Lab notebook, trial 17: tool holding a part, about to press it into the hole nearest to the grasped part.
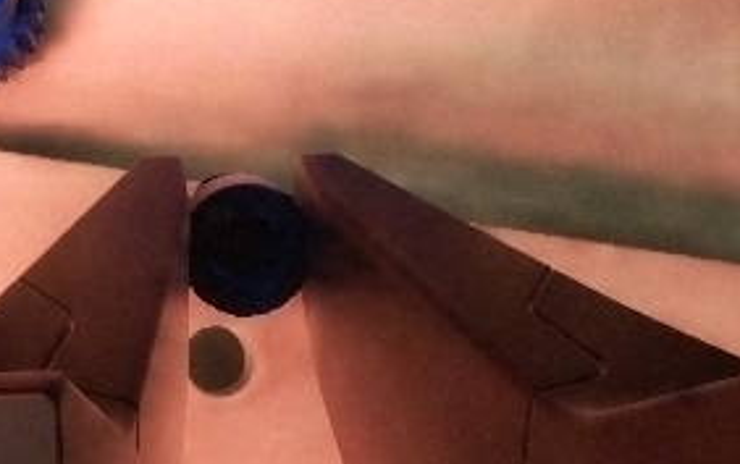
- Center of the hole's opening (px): x=219, y=359
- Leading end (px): x=223, y=207
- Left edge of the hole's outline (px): x=185, y=359
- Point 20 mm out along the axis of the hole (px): x=230, y=361
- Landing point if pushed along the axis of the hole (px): x=215, y=223
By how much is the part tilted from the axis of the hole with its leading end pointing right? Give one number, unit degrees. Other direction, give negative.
-1
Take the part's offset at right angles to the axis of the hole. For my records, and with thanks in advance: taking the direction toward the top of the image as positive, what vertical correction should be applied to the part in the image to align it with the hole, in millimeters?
-17.3 mm
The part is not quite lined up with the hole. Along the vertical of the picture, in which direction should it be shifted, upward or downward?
Downward
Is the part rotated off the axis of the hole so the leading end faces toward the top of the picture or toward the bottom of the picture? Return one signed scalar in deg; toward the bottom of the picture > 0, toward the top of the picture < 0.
-15
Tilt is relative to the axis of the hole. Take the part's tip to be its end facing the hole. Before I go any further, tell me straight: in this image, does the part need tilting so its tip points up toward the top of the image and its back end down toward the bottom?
No
